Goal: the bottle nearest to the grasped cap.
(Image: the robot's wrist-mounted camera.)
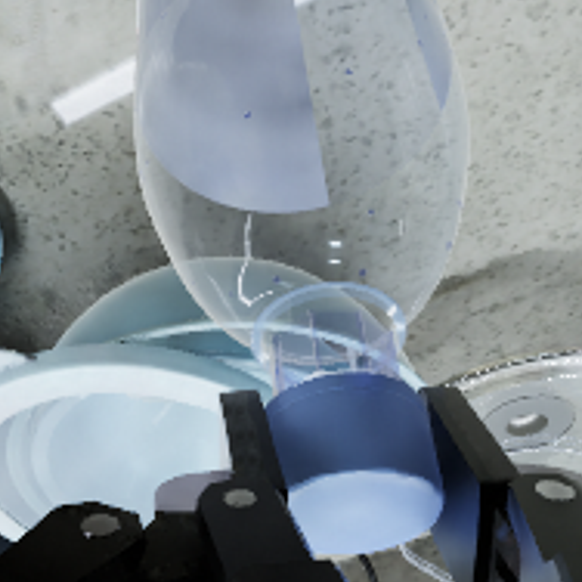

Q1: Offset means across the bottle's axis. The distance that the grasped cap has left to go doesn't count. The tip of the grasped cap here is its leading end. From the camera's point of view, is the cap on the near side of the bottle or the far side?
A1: The near side.
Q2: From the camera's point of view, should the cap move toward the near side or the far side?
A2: Toward the far side.
